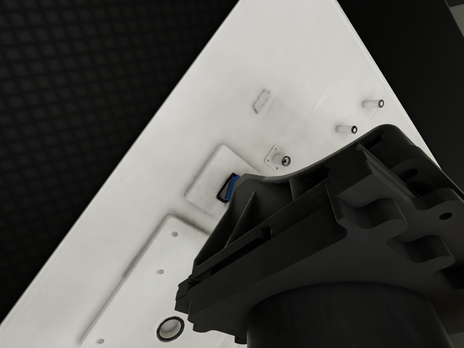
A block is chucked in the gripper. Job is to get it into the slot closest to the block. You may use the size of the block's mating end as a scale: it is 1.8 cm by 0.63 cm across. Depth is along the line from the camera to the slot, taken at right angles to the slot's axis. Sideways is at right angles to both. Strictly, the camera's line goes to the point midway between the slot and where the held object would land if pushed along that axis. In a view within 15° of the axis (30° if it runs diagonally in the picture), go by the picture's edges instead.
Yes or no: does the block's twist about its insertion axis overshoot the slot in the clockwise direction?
No
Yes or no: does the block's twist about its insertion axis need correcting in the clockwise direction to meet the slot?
Yes
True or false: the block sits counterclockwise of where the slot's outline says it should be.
True.
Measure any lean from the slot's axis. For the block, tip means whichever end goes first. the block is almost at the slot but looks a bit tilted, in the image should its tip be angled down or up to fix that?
its tip should be angled up.
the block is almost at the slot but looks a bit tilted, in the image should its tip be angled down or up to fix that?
its tip should be angled up.
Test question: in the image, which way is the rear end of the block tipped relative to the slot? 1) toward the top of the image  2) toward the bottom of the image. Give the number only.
1
